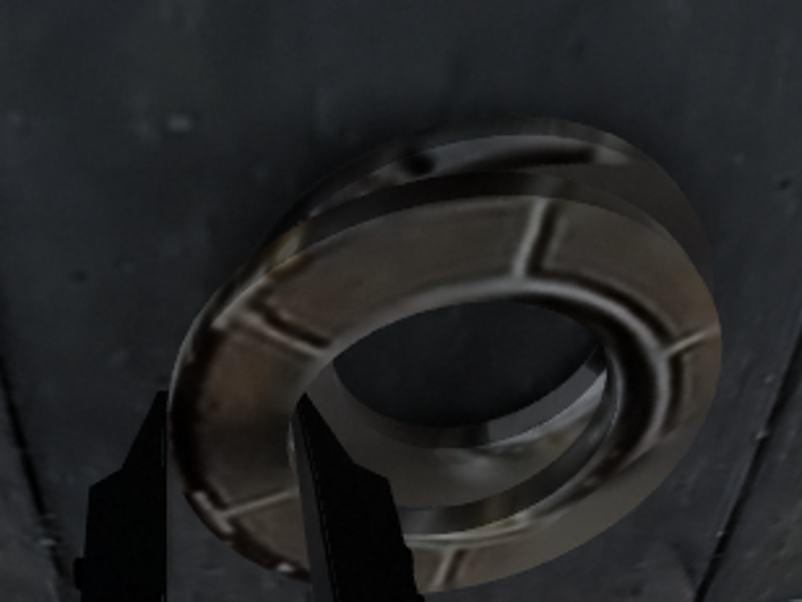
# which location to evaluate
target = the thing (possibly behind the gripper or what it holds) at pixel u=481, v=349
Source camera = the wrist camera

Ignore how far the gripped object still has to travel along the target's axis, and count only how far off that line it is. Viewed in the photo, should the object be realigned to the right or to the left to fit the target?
Right

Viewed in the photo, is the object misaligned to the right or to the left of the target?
Left

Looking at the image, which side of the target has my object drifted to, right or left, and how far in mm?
Left, 9.4 mm

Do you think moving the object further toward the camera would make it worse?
Yes

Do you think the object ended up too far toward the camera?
Yes

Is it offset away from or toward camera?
Toward
